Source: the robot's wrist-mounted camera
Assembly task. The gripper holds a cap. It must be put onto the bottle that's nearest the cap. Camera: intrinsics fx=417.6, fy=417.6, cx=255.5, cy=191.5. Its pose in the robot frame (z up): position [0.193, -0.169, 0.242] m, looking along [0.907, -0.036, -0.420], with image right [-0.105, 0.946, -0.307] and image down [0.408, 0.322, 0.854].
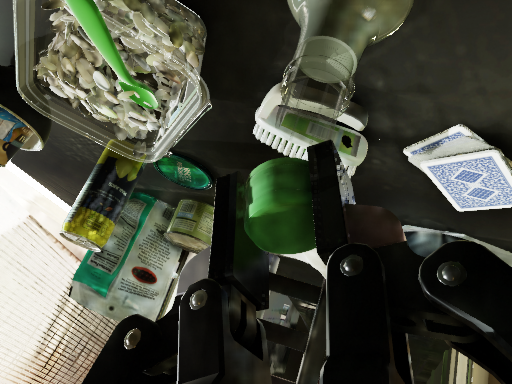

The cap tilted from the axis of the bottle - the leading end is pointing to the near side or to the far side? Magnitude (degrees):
far side, 18°

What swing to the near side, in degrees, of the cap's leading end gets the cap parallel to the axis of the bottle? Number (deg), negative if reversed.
18

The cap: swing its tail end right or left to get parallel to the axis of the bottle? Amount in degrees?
left, 15°

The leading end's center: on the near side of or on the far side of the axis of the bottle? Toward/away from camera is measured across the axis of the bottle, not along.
far side

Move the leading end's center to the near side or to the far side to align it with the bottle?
near side

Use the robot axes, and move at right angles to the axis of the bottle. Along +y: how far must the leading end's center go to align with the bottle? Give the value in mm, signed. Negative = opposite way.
-0.5

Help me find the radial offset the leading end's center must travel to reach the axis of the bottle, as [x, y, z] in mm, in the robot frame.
[-2.3, -0.5, 0.0]

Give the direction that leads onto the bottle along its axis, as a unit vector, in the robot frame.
[0.00, 0.00, -1.00]

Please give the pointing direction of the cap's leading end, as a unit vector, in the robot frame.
[0.30, -0.25, -0.92]

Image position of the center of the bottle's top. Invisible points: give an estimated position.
(303, 129)

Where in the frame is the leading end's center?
(286, 186)

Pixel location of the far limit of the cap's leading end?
(281, 211)

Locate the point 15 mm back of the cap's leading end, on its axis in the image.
(288, 224)

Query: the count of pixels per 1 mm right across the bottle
3.1

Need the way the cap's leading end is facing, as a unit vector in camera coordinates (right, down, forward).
[0.01, -0.75, 0.67]

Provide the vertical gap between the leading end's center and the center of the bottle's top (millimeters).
20.5 mm

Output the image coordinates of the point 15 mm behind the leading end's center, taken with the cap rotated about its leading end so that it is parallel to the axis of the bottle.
(272, 229)
